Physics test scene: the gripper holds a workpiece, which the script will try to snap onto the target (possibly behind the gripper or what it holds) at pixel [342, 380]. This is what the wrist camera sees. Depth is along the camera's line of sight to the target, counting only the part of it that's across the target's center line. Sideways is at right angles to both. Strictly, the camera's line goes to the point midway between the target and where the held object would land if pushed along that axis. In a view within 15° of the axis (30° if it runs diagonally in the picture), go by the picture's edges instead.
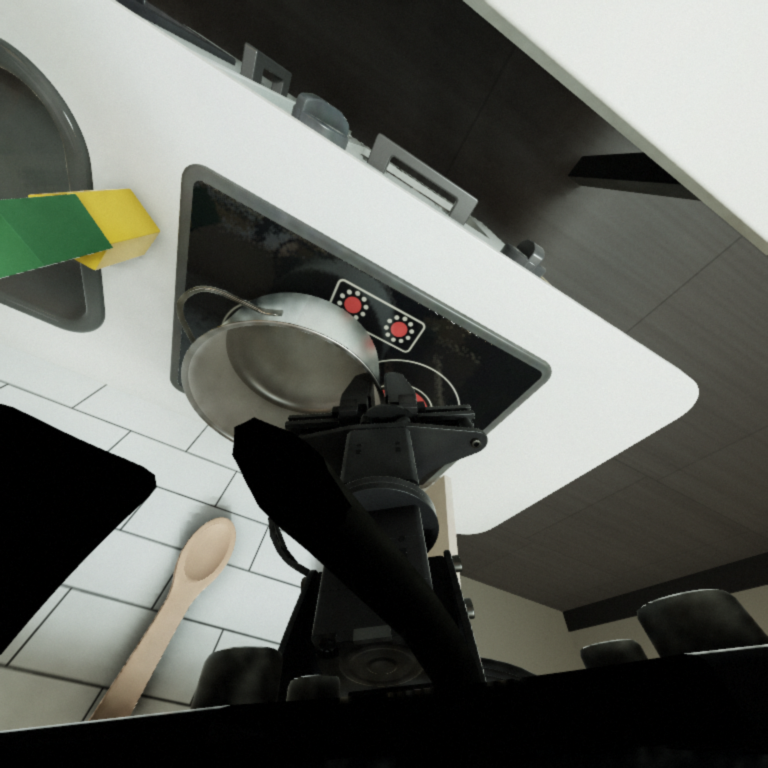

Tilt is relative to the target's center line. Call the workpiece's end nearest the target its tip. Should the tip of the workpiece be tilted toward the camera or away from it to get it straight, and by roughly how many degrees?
Away from the camera, 3°
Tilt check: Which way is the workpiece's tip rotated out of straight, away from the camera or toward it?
The tip is rotated 3° toward the camera.
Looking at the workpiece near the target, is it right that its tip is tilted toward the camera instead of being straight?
Yes
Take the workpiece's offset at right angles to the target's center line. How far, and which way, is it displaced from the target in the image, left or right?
32.9 mm left
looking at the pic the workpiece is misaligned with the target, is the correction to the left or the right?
to the right
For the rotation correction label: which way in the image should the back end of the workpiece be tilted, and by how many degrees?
Left, 7°
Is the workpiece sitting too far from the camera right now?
No
